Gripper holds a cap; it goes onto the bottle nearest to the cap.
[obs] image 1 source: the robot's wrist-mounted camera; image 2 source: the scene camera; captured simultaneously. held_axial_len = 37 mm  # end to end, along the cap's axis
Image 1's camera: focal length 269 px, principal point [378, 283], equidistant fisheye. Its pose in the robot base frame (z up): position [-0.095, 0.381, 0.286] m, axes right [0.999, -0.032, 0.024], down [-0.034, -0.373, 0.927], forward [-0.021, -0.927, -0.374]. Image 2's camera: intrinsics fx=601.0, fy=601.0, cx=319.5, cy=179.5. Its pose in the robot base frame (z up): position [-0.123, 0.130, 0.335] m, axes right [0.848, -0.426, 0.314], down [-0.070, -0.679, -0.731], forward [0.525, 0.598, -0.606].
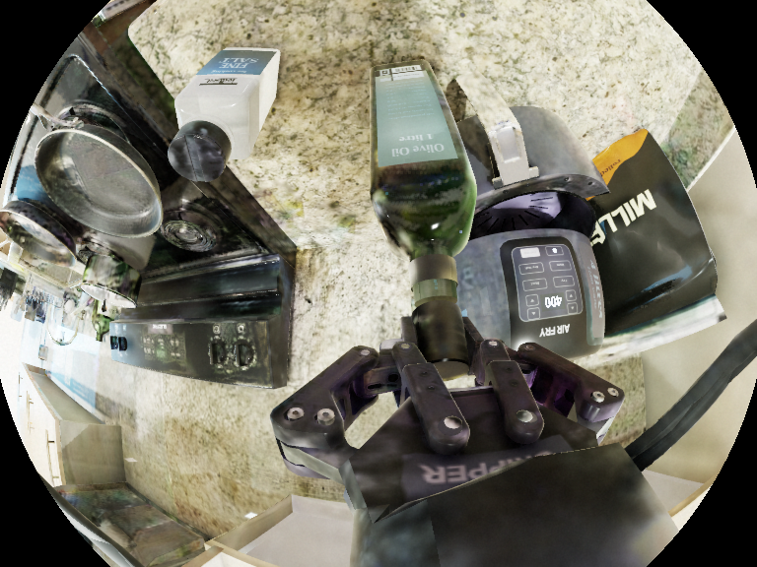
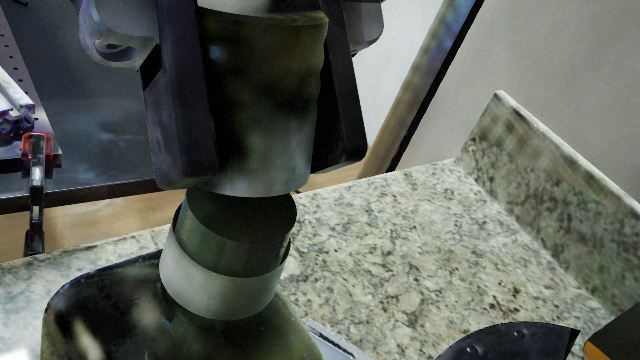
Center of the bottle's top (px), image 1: [436, 303]
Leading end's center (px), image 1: [436, 315]
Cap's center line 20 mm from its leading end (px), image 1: [439, 344]
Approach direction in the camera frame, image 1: [-0.02, -0.93, 0.37]
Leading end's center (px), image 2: [244, 169]
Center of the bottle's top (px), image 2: [243, 201]
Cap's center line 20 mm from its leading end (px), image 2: [251, 86]
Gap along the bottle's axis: 8.8 mm
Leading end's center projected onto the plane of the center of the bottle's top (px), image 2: [236, 195]
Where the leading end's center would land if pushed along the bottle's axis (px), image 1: [435, 302]

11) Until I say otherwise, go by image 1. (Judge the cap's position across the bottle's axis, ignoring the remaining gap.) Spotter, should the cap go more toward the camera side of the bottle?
No

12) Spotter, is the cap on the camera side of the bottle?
Yes

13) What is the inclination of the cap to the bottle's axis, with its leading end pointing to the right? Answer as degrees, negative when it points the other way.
-2

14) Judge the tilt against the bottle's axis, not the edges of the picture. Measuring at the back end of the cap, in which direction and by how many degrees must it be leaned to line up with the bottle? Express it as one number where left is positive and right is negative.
+2°

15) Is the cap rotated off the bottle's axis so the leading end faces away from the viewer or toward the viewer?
Away

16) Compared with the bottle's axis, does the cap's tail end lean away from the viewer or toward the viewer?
Toward

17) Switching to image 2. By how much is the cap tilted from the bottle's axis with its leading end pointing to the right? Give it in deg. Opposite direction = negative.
13

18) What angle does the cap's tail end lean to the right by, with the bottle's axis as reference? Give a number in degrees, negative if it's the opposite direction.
-13
